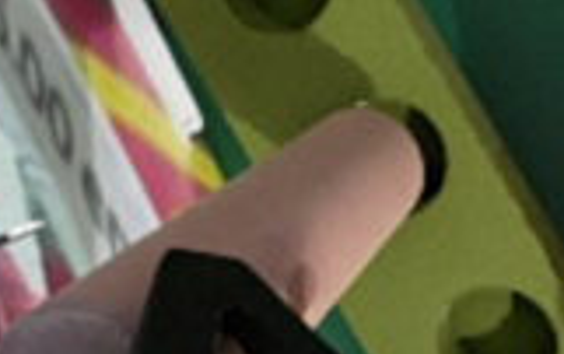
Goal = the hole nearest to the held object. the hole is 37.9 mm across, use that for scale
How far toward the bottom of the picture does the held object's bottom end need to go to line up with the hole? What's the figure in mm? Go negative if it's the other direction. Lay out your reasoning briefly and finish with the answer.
Leading end at [364, 167], hole at [386, 159]
Gap along the axis ≈ 17.9 mm
Pushed straight in, it lands at [381, 154]
Its miss has a component of 4.9 px toward the top of the picture
Scale that way ≈ 3.21 px/mm
Offset = 4.9 / 3.21 = 1.5 mm
Final answer: +1.5
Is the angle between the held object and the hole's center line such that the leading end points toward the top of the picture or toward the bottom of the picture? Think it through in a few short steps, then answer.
Leading end at [364, 167]
50 mm back along its center line: [294, 230]
If it were straight, that would be at [300, 214]
The difference has a component of 15.8 px toward the bottom of the picture
At about 4.16 px/mm, that's 15.8 / 4.16 = 3.8 mm
Its tail end leans asin(3.8 / 50) = 4° that way, so its leading end points toward the top of the picture
Final answer: Up
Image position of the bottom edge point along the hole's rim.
[386, 220]
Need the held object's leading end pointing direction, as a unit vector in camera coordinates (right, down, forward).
[0.29, -0.26, 0.92]
